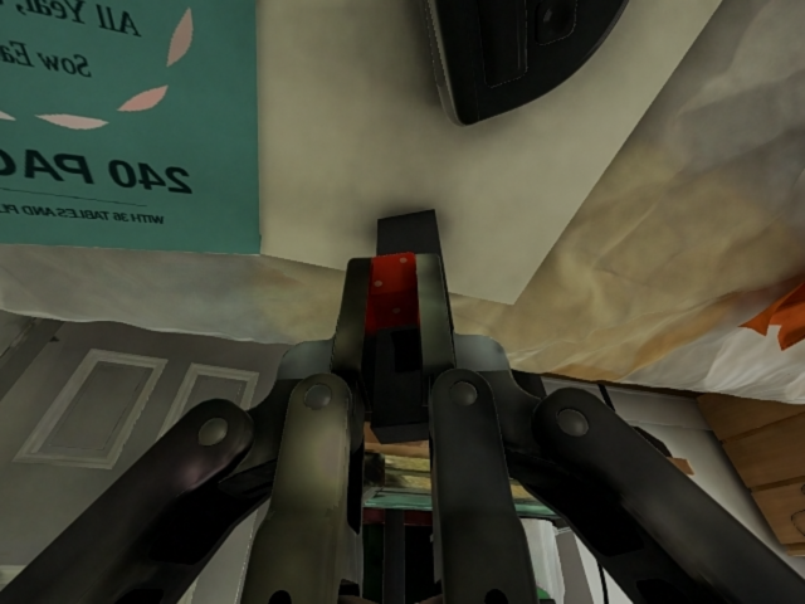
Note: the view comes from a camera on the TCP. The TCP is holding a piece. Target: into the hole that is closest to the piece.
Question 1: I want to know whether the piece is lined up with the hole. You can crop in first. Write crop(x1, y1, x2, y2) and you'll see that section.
crop(330, 240, 500, 410)
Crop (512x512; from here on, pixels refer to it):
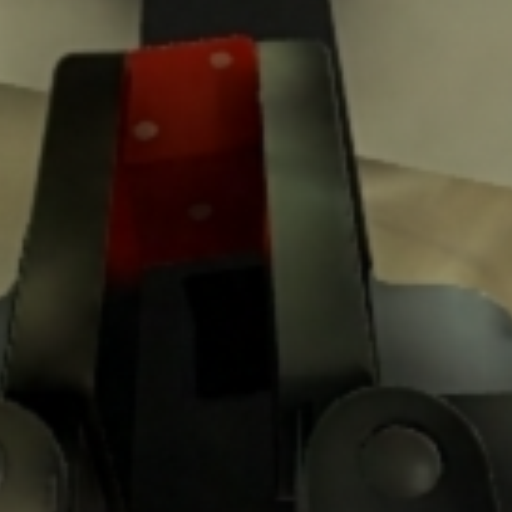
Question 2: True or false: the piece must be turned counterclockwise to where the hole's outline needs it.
False
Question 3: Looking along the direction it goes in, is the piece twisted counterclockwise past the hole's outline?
Yes.
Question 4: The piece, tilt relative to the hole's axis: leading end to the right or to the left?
Left
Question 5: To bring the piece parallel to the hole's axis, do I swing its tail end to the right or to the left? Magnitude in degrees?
8 degrees left
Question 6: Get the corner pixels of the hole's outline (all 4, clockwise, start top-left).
[179, 276], [319, 257], [333, 382], [179, 401]
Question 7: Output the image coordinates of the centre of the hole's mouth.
[252, 326]
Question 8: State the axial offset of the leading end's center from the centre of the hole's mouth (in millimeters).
22.1
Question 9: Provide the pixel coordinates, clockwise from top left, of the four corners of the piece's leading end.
[113, 161], [253, 141], [281, 251], [126, 274]
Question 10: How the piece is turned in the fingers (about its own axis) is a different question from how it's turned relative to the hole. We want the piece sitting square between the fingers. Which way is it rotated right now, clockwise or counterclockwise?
Right now it's rotated counterclockwise, by 8°.
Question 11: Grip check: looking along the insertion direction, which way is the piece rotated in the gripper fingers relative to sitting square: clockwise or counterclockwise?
Counterclockwise
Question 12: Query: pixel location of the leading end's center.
[193, 204]
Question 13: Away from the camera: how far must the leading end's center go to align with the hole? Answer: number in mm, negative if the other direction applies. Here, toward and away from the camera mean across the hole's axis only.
-1.9
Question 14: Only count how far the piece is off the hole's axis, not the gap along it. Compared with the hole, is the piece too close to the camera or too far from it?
Too far
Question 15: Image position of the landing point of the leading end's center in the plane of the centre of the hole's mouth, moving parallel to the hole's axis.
[230, 319]
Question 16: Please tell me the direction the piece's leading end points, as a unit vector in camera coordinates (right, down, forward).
[0.04, 0.67, 0.74]
